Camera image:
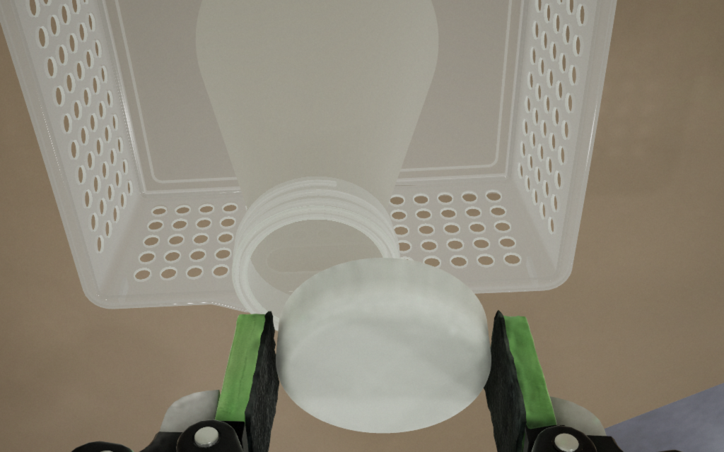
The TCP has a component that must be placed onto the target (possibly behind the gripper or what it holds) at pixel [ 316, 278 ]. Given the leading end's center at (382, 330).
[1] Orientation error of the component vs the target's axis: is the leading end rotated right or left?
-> right

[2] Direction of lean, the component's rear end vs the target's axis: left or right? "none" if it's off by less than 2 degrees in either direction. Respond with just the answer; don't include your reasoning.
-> left

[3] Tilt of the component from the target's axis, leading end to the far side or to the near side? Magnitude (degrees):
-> 6 degrees to the near side

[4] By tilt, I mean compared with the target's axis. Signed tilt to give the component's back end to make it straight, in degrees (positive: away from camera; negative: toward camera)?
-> -6°

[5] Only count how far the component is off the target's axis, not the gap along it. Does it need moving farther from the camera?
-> No.
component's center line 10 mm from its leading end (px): (383, 361)
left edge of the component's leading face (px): (279, 330)
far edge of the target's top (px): (321, 340)
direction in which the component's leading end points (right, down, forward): [0.01, -0.66, 0.75]
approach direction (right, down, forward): [-0.04, -0.58, 0.81]
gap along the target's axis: 1.61 cm
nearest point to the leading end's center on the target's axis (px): (316, 318)
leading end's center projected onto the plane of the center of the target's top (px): (378, 289)
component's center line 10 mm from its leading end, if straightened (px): (385, 358)
